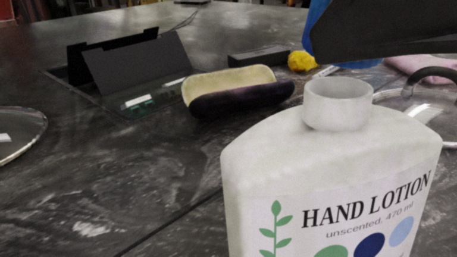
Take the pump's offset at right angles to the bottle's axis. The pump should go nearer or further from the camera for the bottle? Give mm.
Further, 1.8 mm.
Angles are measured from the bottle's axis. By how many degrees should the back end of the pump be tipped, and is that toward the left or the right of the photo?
10°, toward the left.
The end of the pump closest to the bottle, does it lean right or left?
It leans left.
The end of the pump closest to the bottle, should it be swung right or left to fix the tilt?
It should be swung right.
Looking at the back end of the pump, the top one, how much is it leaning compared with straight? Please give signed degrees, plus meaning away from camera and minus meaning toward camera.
-10°
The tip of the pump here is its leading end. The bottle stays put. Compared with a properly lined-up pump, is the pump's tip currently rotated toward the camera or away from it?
The tip is rotated 10° away from the camera.
